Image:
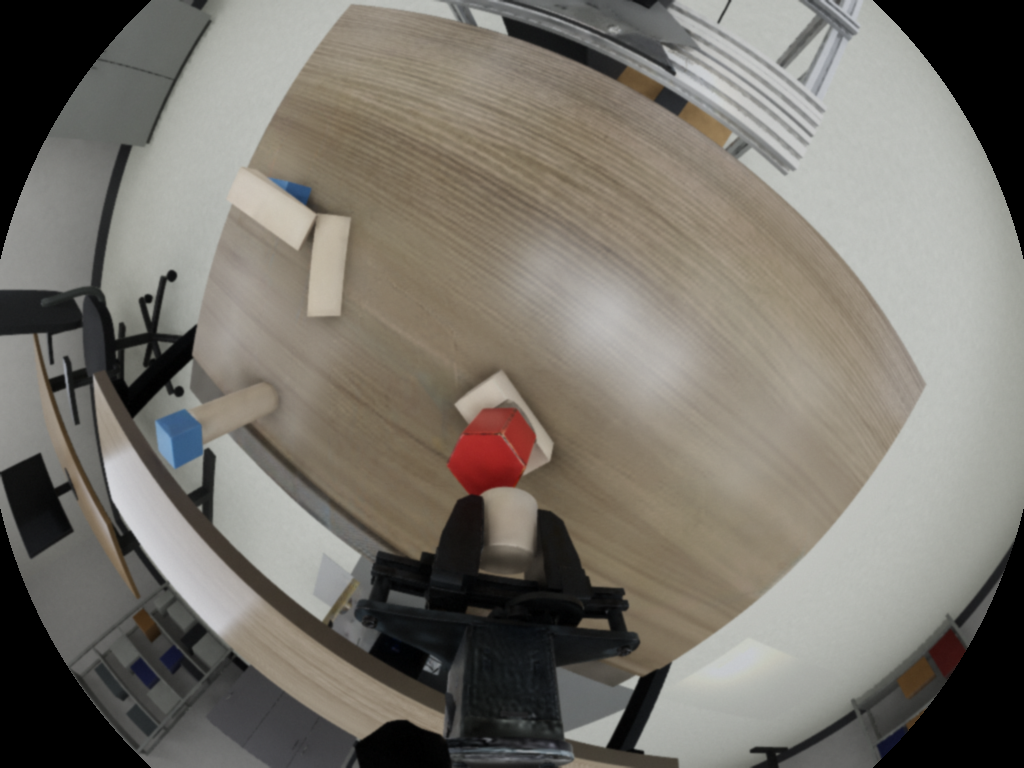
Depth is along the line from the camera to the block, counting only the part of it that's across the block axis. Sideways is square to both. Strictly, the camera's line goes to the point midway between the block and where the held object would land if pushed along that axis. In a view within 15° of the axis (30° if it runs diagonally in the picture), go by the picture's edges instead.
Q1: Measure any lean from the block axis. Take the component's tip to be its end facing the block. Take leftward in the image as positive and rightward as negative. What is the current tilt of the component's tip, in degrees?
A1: 15°

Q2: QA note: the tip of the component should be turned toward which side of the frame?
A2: Right

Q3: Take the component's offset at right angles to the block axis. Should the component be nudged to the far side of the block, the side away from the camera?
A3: No

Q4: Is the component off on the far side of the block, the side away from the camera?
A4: Yes

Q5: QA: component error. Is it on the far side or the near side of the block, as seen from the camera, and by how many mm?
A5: Far side, 5.1 mm

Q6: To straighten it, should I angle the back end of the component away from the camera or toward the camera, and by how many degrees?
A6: Toward the camera, 16 degrees

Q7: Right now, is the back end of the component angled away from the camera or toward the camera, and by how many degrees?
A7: Away from the camera, 16 degrees

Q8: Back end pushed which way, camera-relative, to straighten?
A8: Toward the camera.

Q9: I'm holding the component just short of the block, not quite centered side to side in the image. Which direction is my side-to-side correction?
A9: Leftward.

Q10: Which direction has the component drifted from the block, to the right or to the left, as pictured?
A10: It has drifted to the right.

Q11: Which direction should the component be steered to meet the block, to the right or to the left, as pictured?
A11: It should be steered to the left.
